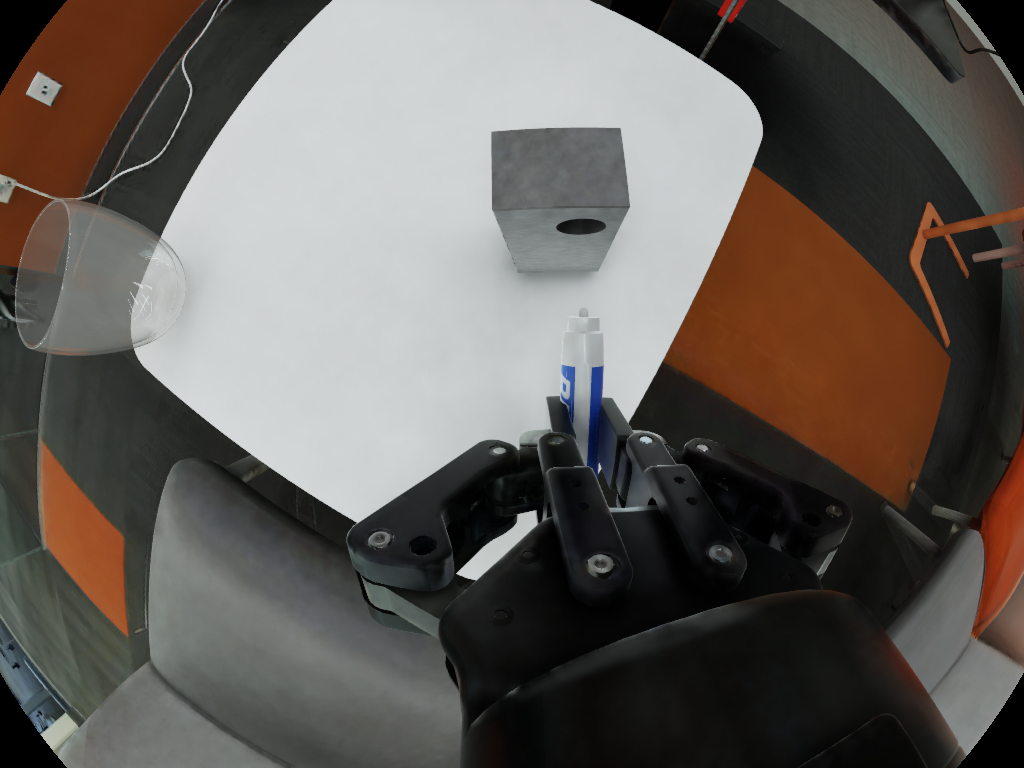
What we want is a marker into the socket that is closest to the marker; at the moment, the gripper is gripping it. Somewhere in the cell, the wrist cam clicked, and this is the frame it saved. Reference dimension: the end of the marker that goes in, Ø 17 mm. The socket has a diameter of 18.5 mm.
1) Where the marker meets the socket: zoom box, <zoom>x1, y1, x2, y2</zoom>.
<zoom>450, 180, 800, 530</zoom>
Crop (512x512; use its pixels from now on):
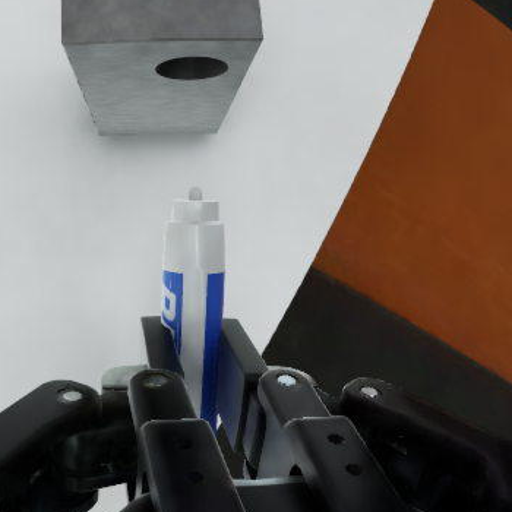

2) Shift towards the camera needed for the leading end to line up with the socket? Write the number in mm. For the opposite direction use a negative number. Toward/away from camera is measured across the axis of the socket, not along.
11.6

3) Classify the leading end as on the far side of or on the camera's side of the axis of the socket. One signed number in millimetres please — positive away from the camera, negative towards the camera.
11.6

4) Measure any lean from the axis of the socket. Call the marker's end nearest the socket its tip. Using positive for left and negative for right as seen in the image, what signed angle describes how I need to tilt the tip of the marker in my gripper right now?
3°

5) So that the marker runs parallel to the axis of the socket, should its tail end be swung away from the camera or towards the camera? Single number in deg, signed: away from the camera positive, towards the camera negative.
-8

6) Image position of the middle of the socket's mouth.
(191, 68)

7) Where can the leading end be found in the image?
(195, 186)

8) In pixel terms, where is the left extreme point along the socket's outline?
(155, 70)

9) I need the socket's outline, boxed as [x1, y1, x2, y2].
[155, 56, 228, 79]

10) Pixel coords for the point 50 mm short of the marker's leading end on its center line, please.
(190, 368)

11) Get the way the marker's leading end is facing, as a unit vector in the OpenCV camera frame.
[0.00, -0.98, -0.20]

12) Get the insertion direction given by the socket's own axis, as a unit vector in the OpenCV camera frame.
[-0.02, -1.00, -0.05]

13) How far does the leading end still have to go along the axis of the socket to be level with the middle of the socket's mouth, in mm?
28.9 mm

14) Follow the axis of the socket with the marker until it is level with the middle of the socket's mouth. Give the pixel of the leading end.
(190, 82)

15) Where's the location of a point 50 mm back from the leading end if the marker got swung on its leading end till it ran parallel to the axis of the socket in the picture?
(199, 374)
